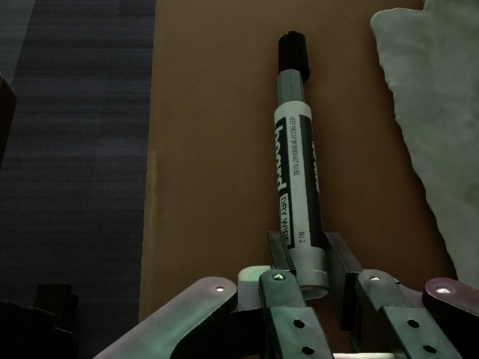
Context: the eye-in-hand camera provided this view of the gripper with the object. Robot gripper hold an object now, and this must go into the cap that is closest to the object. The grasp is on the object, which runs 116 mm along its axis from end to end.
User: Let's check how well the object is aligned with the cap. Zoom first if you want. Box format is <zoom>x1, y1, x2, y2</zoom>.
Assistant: <zoom>230, 40, 340, 150</zoom>
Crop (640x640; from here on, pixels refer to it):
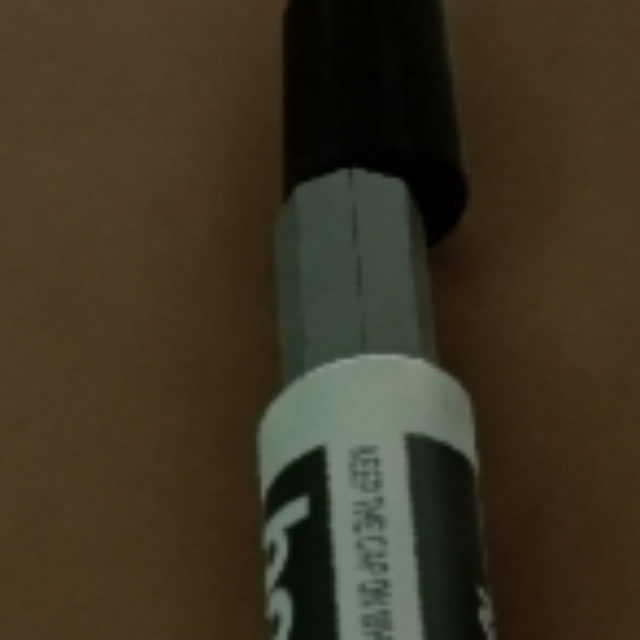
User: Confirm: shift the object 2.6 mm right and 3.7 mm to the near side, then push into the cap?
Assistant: Not yet. That move goes the wrong way. Swing the object's tail end 5° to the far side, pivoting on its leading end. Move the object 2.6 mm right and 3.7 mm to the far side. Then guide it straight in.
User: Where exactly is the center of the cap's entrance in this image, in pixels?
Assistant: (375, 209)
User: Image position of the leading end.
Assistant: (348, 221)
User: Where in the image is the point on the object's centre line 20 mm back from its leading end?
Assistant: (361, 384)
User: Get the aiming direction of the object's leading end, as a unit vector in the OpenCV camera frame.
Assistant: [0.01, -0.85, 0.53]
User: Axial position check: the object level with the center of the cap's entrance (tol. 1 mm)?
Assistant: No
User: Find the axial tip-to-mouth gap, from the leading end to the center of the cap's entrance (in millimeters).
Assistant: 4.2
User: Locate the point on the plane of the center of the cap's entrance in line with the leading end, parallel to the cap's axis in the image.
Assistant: (346, 186)
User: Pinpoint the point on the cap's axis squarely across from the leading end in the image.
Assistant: (378, 244)
